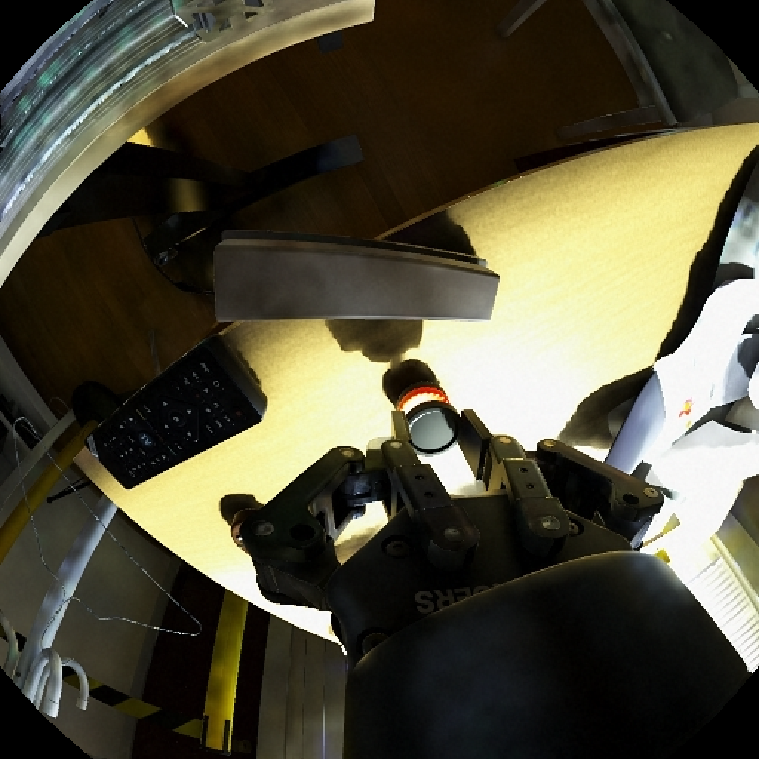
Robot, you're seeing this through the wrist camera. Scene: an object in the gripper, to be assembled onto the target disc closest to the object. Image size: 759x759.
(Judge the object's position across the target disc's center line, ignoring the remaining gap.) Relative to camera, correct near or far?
Far
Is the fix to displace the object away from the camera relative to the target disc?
Yes
